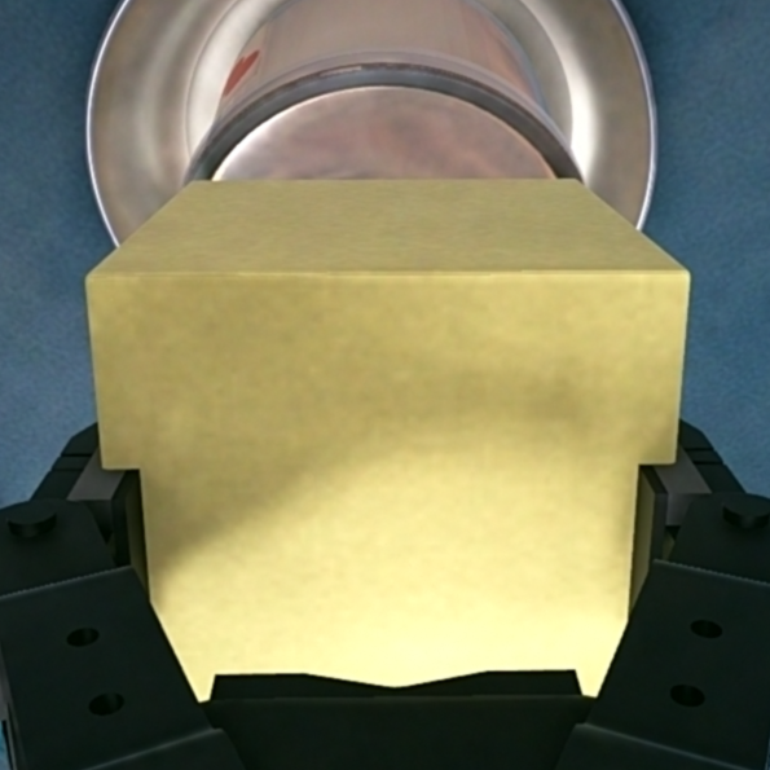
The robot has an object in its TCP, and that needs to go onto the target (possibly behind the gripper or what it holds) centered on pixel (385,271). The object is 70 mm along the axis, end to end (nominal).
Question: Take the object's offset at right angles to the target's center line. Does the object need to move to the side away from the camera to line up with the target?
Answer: No
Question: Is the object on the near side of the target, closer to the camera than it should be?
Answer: No
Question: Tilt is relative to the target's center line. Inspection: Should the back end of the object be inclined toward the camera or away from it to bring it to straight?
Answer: The back end should be inclined 18° away from the camera.
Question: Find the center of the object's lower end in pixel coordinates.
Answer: [385, 365]
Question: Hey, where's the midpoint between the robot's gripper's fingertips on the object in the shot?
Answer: [388, 452]
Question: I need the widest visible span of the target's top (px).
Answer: 428 px
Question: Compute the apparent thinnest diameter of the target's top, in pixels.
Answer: 367 px
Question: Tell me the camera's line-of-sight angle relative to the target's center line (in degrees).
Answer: 31°
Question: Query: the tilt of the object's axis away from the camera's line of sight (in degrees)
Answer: 19°
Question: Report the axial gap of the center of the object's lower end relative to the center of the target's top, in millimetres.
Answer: 16.4 mm
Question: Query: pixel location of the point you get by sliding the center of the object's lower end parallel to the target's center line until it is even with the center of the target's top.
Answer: [385, 317]
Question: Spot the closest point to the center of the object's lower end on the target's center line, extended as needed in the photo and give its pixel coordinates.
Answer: [385, 317]
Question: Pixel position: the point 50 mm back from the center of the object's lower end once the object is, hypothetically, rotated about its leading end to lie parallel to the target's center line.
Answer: [388, 565]
